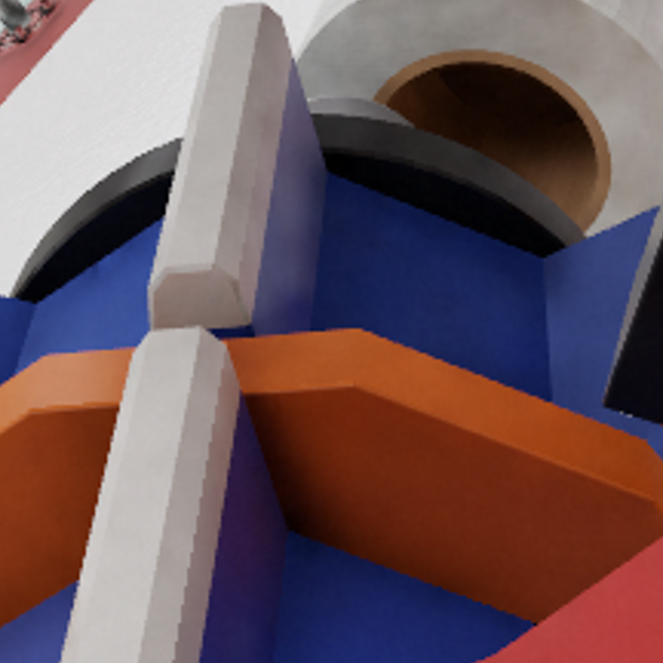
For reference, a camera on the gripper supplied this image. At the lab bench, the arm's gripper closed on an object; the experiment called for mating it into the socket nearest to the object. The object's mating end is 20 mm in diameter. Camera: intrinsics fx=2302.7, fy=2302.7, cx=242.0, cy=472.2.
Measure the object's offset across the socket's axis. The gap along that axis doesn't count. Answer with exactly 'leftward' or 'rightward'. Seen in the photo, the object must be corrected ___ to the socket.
rightward
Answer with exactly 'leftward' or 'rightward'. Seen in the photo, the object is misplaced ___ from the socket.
leftward
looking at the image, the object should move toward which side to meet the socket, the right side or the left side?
the right side
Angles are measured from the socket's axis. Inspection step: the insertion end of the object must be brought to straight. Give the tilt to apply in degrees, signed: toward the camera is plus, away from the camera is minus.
12°
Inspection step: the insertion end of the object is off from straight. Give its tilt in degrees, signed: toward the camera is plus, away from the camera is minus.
-12°
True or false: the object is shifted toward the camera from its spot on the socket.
False
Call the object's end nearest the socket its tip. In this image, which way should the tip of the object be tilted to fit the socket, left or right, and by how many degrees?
Right, 8 degrees
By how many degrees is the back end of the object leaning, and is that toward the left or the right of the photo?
8°, toward the right.
